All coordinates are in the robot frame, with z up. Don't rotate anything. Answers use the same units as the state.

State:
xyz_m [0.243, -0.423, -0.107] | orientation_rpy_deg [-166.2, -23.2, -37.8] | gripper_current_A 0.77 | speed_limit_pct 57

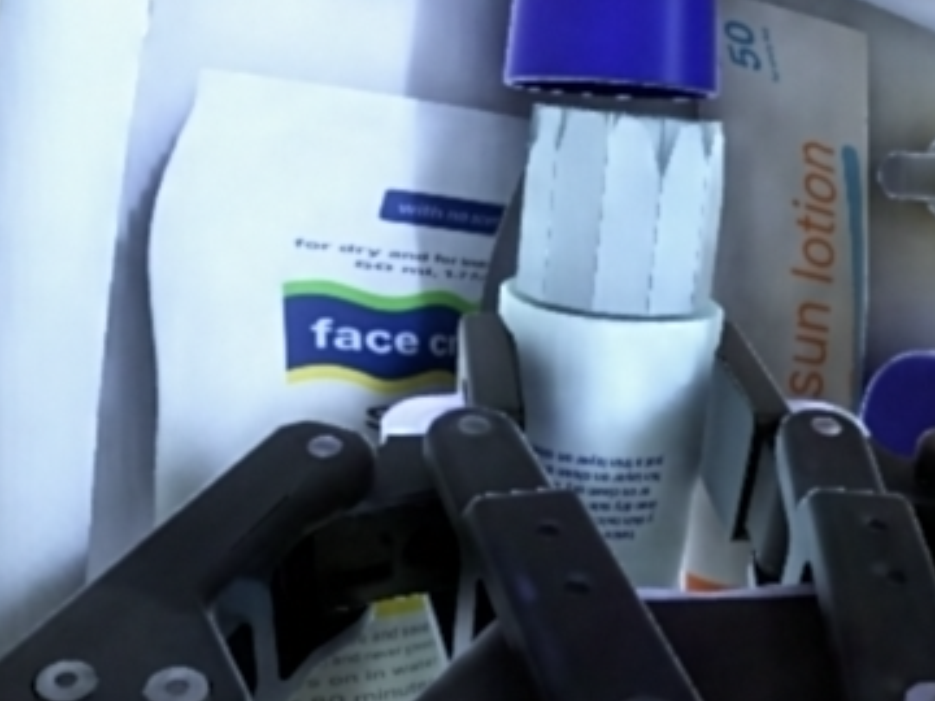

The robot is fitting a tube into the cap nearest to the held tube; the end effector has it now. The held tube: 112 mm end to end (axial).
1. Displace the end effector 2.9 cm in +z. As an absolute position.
[0.243, -0.423, -0.078]
